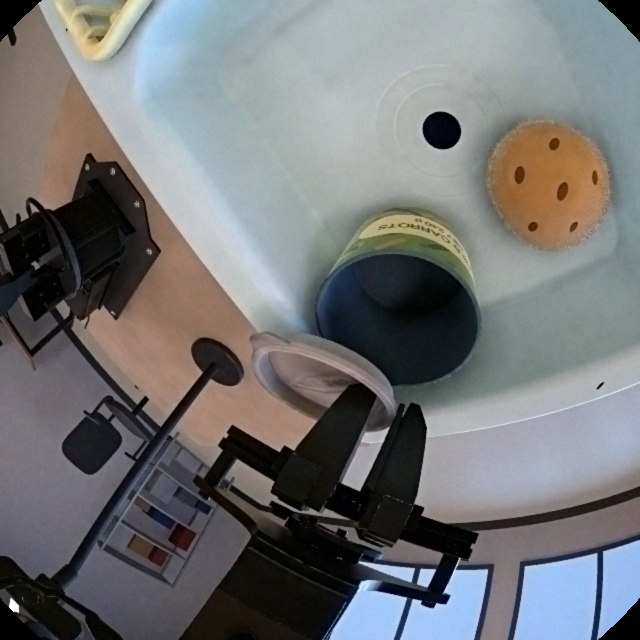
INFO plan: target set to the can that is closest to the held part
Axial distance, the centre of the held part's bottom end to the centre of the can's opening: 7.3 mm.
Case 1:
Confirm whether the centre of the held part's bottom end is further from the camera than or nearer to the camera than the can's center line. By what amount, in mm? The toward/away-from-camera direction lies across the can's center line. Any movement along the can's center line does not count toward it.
Further, 30.6 mm

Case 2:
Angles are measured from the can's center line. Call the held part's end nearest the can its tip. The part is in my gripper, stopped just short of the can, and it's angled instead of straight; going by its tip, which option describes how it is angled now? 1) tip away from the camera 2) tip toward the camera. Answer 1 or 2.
2

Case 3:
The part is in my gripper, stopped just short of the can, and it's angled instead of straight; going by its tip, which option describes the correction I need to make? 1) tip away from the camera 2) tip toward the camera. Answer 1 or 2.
1

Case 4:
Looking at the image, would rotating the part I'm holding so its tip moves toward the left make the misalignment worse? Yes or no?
No
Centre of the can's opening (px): (395, 329)
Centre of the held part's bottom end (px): (327, 378)
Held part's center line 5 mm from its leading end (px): (323, 388)
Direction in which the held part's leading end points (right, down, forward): [0.38, -0.72, 0.58]
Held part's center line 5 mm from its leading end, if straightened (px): (323, 387)
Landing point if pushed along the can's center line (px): (332, 366)
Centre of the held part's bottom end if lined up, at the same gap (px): (393, 342)
